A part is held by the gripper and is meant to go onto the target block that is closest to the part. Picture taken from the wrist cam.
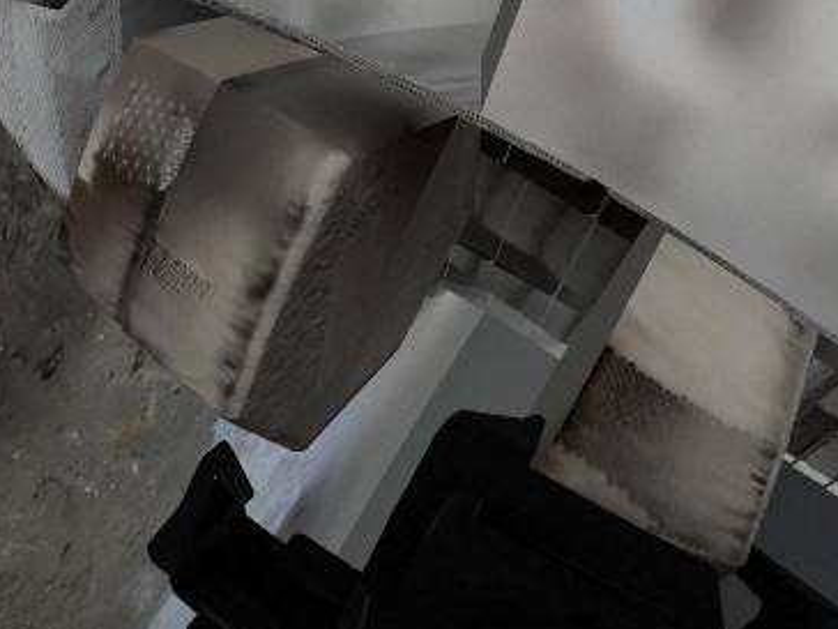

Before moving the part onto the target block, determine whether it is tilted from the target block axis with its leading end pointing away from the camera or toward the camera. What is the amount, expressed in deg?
Toward, 1°
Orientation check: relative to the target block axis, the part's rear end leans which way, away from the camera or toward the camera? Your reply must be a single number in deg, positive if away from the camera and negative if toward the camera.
1
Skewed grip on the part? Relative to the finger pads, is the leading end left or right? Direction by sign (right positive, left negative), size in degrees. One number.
-90
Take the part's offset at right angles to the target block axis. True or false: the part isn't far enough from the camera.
True
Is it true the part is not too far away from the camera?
Yes
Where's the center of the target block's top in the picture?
[381, 287]
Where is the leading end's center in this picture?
[553, 387]
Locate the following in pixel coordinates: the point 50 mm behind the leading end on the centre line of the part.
[641, 439]
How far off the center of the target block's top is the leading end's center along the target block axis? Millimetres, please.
102.1 mm
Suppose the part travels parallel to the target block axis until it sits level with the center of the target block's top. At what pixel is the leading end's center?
[375, 280]
